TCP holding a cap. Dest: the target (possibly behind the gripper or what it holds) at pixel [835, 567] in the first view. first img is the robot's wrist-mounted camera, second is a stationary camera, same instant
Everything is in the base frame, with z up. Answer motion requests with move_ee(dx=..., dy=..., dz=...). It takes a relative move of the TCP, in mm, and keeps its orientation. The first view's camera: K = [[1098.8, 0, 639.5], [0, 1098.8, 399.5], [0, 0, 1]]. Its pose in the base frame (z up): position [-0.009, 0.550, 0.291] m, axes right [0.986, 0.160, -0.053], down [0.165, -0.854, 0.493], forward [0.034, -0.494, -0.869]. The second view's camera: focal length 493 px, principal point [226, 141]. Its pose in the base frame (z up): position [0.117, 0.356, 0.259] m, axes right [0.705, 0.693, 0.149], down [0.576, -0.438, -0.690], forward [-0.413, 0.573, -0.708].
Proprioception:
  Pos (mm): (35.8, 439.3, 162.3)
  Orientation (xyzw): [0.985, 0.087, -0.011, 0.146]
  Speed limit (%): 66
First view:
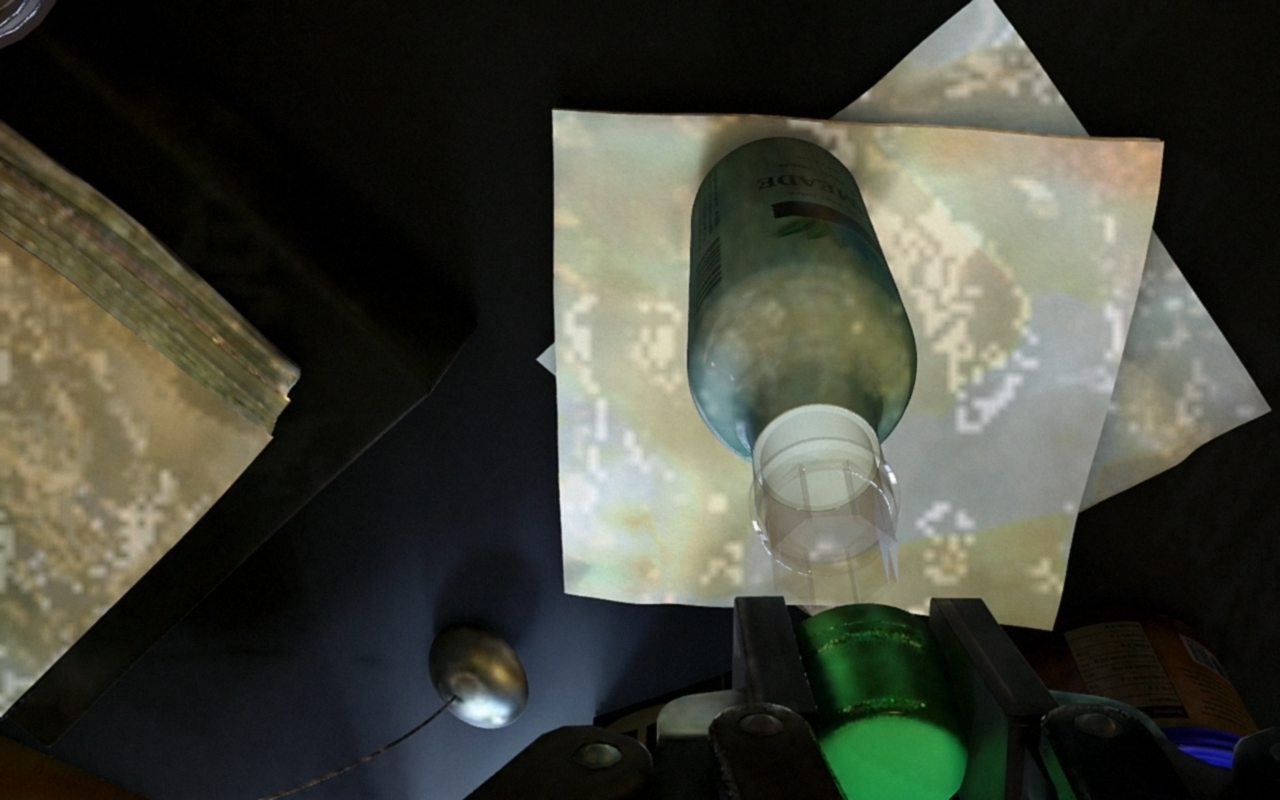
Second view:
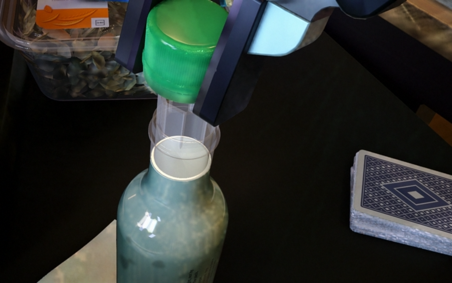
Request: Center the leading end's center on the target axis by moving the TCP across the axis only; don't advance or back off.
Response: move_ee(dx=-3.3, dy=6.9, dz=0.0)
